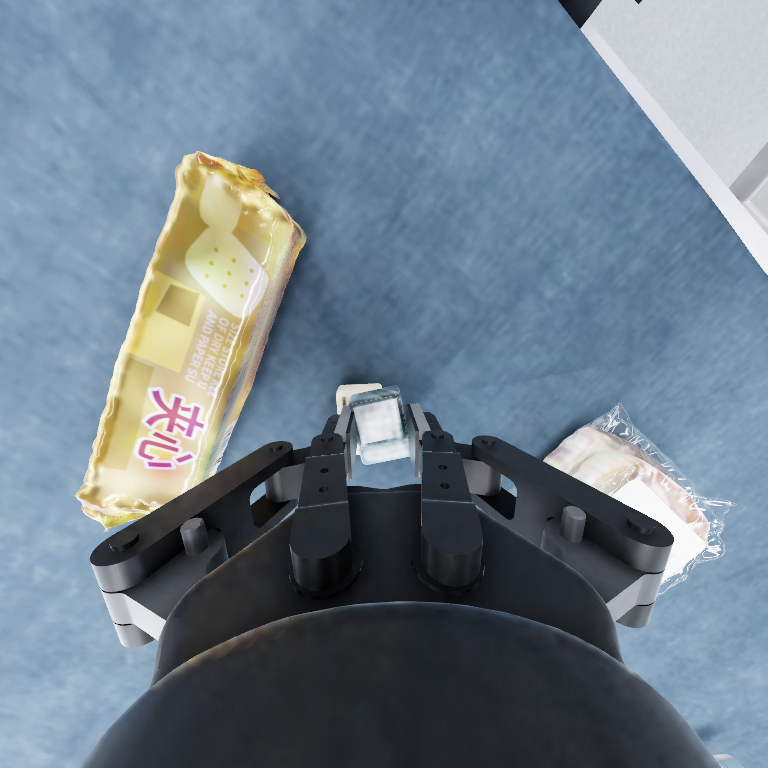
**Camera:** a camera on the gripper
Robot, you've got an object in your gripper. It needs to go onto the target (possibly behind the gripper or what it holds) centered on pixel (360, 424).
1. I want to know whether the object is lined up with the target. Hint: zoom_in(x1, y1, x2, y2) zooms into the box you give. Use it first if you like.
zoom_in(300, 340, 460, 500)
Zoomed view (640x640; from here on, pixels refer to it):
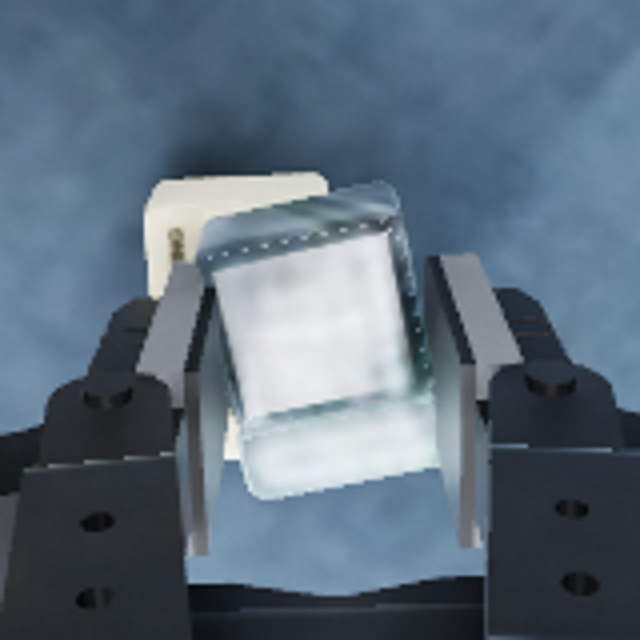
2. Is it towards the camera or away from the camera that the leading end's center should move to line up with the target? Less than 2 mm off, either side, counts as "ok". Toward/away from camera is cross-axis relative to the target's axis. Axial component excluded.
away
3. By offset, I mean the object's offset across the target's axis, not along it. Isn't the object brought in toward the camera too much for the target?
Yes
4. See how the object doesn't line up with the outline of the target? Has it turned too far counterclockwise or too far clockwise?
counterclockwise
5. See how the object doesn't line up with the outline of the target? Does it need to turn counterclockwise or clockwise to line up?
clockwise
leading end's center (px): (323, 314)
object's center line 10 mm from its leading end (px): (324, 343)
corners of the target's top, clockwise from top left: (142, 210), (327, 201), (337, 457), (164, 466)
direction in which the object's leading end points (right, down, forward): [-0.02, -0.27, 0.96]
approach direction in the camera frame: [-0.04, -0.27, 0.96]
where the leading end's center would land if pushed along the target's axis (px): (323, 307)
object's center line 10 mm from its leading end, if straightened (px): (325, 343)
